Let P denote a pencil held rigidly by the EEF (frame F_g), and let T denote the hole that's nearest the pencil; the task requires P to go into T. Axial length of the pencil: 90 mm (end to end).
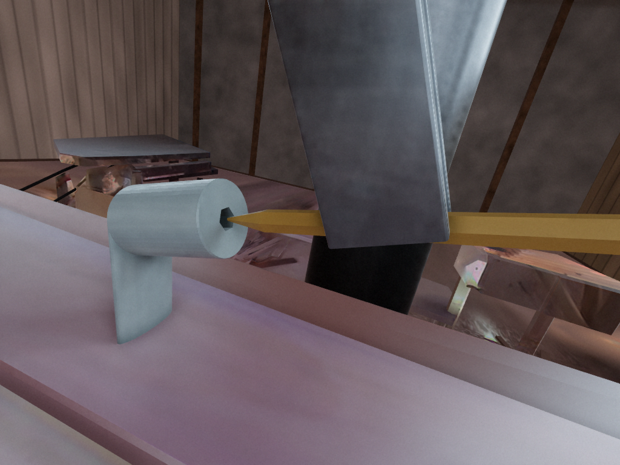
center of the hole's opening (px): [227, 218]
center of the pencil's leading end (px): [228, 219]
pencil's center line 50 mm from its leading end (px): [405, 226]
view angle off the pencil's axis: 45°
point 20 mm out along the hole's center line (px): [289, 218]
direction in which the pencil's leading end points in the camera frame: [-0.88, -0.05, 0.47]
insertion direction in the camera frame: [-0.94, -0.01, 0.33]
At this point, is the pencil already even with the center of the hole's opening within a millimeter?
yes
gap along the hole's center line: 0.4 mm
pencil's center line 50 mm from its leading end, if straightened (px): [408, 216]
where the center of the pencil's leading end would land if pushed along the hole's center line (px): [227, 219]
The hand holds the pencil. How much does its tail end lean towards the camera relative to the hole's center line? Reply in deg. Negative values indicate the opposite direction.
+9
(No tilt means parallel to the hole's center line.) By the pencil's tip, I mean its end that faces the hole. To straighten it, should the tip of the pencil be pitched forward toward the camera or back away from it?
The tip should be pitched forward toward the camera.
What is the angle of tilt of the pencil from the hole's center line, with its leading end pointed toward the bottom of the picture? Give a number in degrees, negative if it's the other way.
-2
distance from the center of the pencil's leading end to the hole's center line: 0.1 mm
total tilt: 9°
